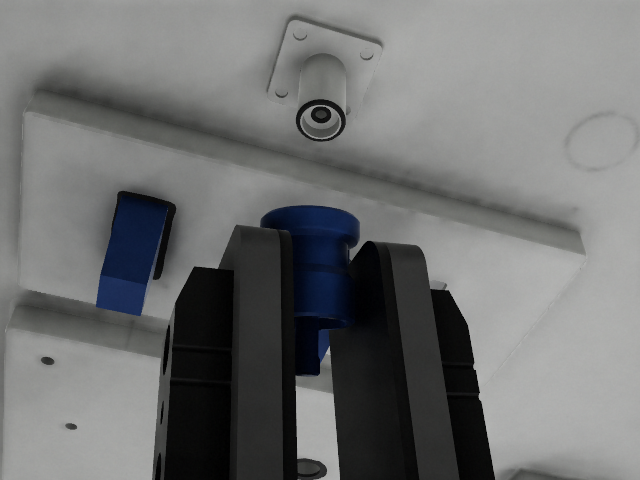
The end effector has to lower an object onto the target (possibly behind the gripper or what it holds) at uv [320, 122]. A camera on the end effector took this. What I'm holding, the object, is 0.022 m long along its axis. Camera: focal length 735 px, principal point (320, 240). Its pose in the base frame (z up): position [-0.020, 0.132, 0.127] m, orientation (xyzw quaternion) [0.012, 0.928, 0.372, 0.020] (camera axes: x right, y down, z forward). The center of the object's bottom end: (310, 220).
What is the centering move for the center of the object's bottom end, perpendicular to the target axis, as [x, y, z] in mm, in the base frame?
[-0.8, -0.2, 0.0]
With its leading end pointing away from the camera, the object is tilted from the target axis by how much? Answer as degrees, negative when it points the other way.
-31
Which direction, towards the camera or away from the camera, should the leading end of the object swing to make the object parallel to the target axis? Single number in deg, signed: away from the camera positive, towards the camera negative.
31
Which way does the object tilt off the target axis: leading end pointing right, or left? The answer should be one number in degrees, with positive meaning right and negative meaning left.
-1
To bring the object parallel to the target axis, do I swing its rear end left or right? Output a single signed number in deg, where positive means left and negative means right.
1
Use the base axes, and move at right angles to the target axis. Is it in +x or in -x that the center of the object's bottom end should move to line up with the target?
-x
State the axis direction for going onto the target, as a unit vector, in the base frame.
[0.00, 0.00, -1.00]
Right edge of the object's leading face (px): (360, 221)
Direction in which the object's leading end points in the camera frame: [0.02, -0.96, 0.27]
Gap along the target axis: 24 mm
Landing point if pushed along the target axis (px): (315, 123)
